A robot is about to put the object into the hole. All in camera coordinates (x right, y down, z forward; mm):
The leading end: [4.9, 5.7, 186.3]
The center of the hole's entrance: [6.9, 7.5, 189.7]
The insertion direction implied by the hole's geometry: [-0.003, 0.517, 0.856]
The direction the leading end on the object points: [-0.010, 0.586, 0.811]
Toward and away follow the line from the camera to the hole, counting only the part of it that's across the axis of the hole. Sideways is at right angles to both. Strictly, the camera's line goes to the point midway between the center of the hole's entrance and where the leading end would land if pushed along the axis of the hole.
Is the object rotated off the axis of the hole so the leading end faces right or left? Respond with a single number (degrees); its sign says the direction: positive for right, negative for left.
0
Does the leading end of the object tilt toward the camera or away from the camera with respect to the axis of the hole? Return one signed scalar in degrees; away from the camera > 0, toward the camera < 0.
-5
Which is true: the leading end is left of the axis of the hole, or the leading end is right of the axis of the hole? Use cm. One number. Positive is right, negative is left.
-0.20
